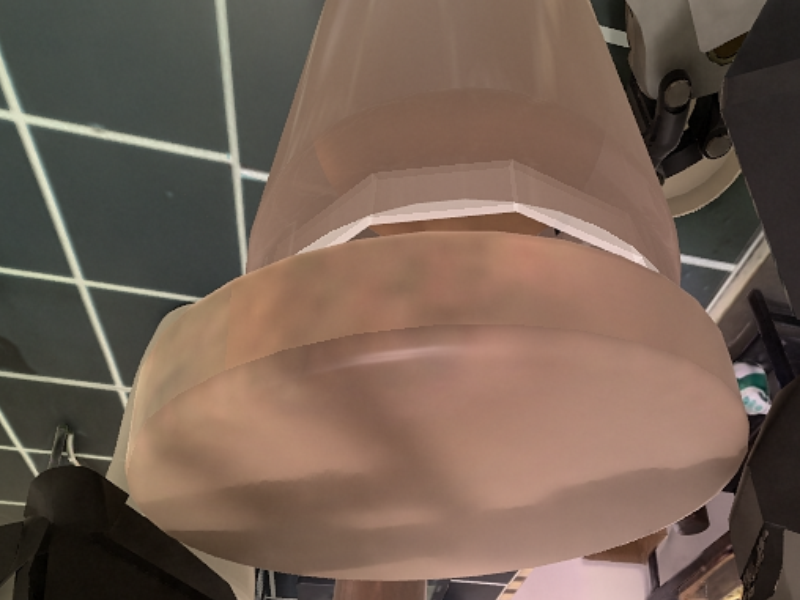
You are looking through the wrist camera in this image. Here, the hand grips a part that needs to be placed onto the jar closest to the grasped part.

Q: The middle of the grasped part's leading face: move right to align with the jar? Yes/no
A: Yes
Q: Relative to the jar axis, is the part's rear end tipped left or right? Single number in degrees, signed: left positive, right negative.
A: -3.5
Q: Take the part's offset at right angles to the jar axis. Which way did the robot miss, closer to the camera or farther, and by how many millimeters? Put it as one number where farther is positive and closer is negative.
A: -11.8 mm
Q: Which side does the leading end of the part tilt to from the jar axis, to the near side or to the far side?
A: Near side
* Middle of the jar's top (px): (468, 398)
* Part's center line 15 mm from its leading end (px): (446, 500)
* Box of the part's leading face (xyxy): [143, 221, 723, 518]
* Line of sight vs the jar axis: 49.1 deg
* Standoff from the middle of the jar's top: 18.5 mm
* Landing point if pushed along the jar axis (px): (441, 362)
